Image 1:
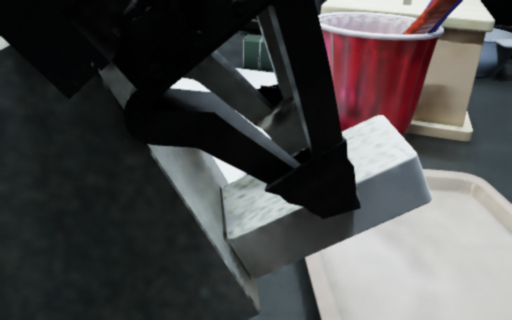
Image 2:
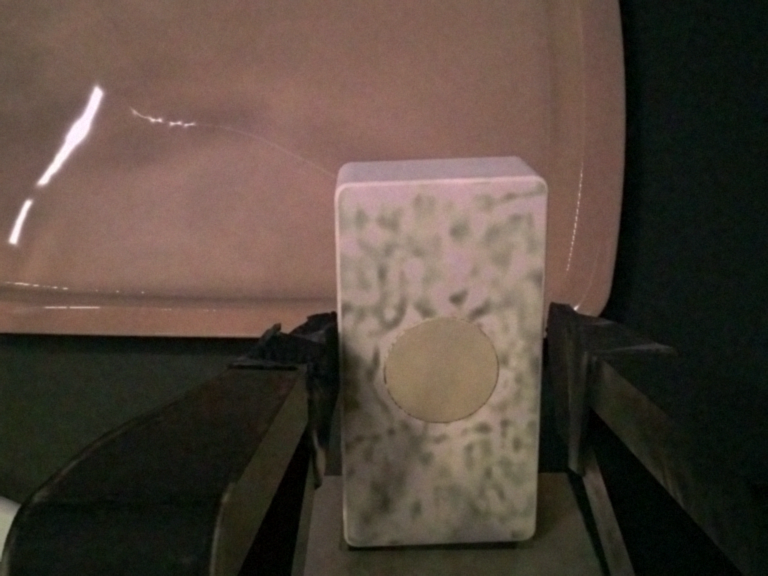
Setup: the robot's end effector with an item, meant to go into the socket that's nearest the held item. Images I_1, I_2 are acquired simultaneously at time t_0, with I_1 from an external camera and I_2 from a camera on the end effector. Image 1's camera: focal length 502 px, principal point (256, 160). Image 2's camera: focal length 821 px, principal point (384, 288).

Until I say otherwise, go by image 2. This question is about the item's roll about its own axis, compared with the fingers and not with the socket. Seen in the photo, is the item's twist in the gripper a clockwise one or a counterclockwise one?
It's a counterclockwise twist.

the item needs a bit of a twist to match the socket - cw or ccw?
cw
